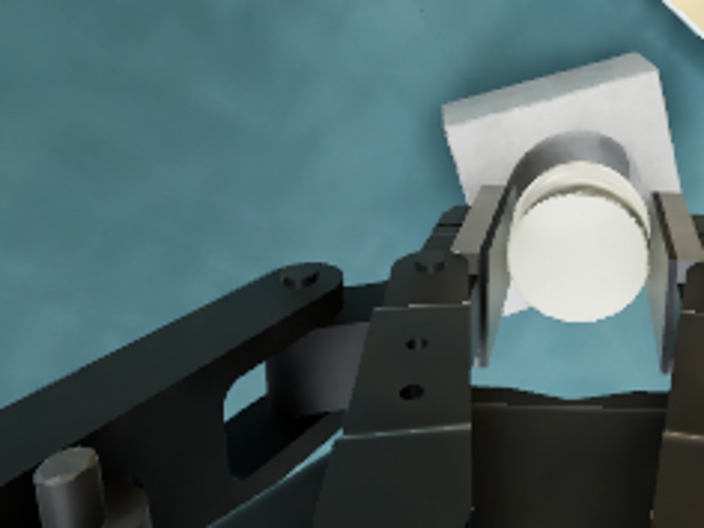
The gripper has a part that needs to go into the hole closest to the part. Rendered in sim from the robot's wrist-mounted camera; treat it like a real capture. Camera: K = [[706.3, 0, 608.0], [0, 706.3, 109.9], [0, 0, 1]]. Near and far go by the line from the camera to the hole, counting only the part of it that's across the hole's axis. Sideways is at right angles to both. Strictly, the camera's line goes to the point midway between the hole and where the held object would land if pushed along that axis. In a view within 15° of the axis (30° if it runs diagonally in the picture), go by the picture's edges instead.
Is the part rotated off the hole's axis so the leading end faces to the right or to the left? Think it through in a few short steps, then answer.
Leading end at (580, 222)
10 mm back along its center line: (580, 241)
If it were straight, that would be at (590, 242)
The difference has a component of 8.3 px to the left
At about 4.6 px/mm, that's 8.3 / 4.6 = 1.8 mm
Its back end leans asin(1.8 / 10) = 10° that way, so its leading end points to the right
Answer: Right
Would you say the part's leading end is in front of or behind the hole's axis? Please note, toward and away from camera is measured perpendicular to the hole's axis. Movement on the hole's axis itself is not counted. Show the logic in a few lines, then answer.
Leading end at (580, 222), hole at (575, 196)
Gap along the axis ≈ 6.1 mm
Pushed straight in, it lands at (575, 211)
Its miss has a component of 13.9 px away from the viewer
Scale that way ≈ 3.74 px/mm
Offset = 13.9 / 3.74 = 3.7 mm
Answer: Behind
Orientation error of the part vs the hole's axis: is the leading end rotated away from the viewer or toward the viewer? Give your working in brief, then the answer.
Leading end at (580, 222)
10 mm back along its center line: (580, 241)
If it were straight, that would be at (590, 242)
The difference has a component of 5.3 px toward the viewer
At about 4.0 px/mm, that's 5.3 / 4.0 = 1.3 mm
Its back end leans asin(1.3 / 10) = 7° that way, so its leading end points away from the viewer
Answer: Away
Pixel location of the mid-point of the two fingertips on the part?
(580, 241)
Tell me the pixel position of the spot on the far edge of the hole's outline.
(600, 251)
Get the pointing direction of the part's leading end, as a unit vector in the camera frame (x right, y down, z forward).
[-0.02, -0.25, 0.97]
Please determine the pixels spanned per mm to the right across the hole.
4.2
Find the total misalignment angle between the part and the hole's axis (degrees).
13
